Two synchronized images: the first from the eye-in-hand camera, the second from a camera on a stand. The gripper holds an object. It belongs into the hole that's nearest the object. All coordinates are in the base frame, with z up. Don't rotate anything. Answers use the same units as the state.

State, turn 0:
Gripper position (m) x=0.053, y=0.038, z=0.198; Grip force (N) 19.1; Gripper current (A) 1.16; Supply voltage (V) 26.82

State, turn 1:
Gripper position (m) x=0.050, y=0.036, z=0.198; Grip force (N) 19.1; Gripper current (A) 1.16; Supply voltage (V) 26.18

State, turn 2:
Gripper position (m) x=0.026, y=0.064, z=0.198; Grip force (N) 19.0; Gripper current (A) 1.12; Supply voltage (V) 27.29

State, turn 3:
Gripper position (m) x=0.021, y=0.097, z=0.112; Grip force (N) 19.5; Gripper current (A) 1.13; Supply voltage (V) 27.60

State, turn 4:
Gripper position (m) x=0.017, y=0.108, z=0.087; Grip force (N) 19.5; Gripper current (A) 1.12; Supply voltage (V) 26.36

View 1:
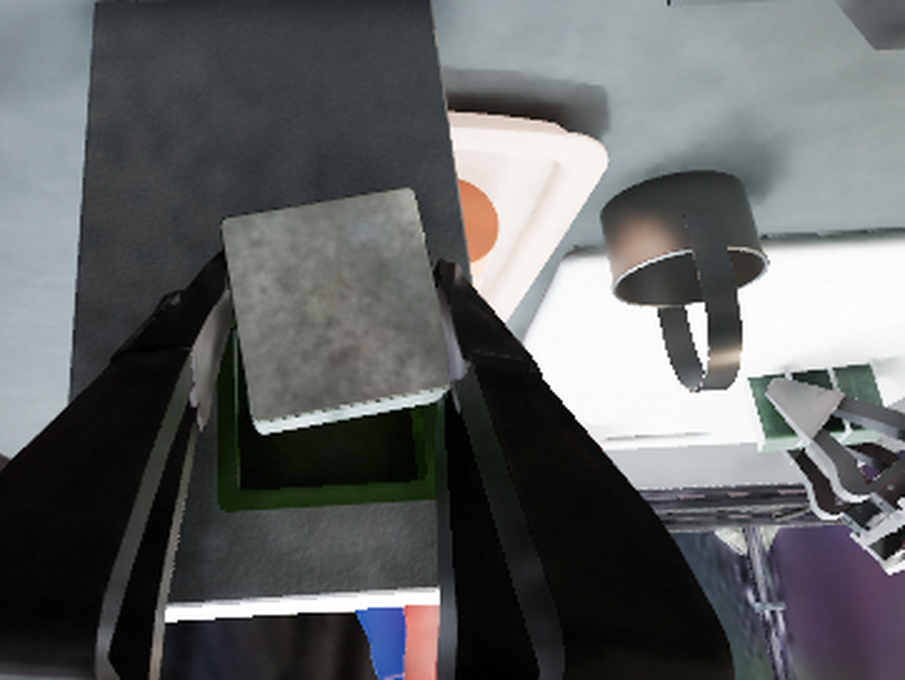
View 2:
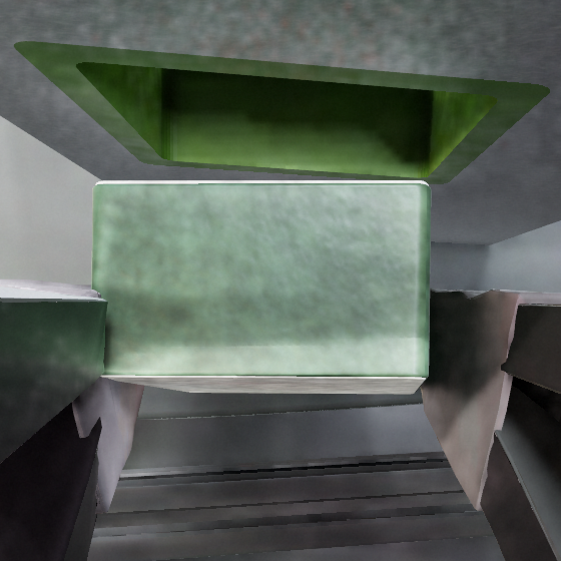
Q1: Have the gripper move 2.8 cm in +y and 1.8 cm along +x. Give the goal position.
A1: x=0.035, y=0.136, z=0.087
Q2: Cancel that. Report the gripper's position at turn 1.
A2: x=0.050, y=0.036, z=0.198
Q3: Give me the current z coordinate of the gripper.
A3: 0.087 m
